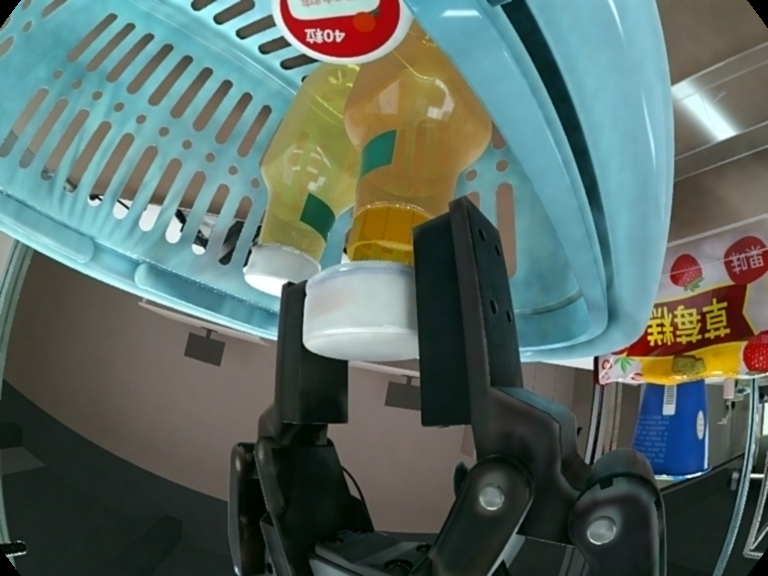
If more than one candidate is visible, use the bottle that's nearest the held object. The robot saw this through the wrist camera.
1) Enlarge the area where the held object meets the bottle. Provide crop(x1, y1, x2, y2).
crop(180, 30, 480, 330)
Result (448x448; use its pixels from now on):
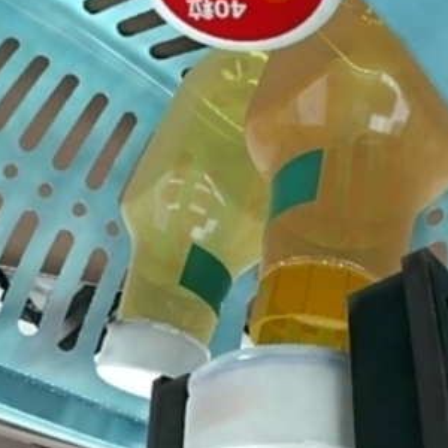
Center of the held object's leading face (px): (289, 391)
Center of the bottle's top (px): (317, 346)
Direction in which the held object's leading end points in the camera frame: [-0.01, -0.92, 0.40]
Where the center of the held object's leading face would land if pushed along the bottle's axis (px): (304, 316)
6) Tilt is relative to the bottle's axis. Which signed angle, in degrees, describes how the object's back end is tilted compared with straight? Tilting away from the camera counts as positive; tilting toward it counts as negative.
-6°
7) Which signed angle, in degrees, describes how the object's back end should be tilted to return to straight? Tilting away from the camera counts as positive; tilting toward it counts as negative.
+6°
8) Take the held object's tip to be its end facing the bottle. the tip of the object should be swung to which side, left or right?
right
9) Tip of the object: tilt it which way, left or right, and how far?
10° to the right
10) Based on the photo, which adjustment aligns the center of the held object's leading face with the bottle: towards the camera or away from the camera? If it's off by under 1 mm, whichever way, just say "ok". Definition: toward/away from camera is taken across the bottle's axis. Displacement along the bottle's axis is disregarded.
Away
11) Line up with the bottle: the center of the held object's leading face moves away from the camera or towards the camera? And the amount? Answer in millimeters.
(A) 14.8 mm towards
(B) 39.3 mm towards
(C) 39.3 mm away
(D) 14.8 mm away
D
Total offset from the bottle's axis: 15.4 mm
